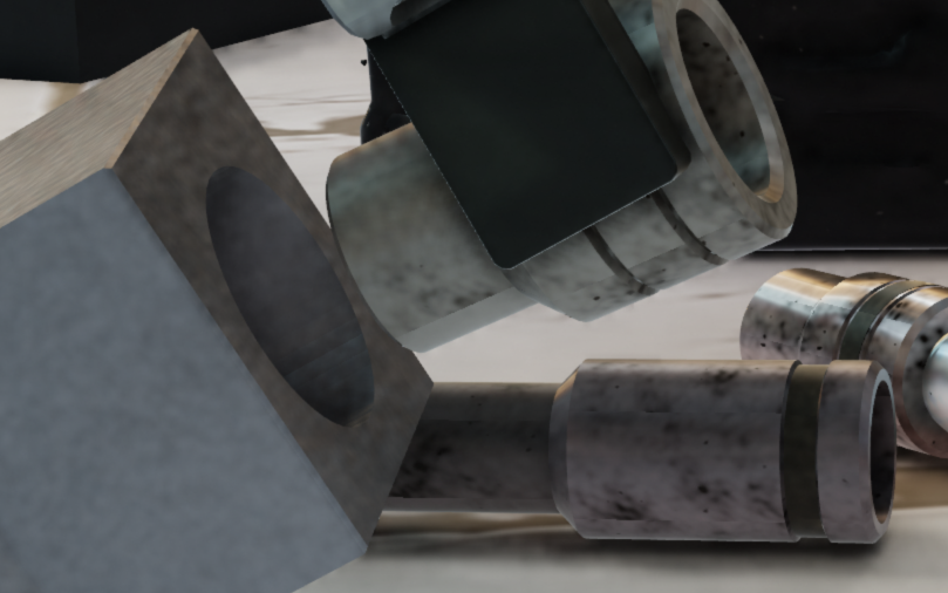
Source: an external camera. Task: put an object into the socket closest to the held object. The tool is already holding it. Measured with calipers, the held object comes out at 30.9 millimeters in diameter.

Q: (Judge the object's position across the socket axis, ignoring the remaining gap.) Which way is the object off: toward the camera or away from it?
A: Toward the camera, 2.7 mm.
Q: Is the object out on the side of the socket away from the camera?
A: No
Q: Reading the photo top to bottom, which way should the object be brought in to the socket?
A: Toward the top
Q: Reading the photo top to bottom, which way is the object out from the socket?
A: Toward the bottom
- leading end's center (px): [378, 255]
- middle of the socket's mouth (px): [291, 296]
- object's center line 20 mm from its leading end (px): [541, 182]
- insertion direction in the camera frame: [-0.81, 0.45, 0.37]
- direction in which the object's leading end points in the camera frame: [-0.85, 0.37, 0.38]
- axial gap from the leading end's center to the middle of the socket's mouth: 11.9 mm
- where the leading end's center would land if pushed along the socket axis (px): [287, 306]
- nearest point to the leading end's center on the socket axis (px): [381, 245]
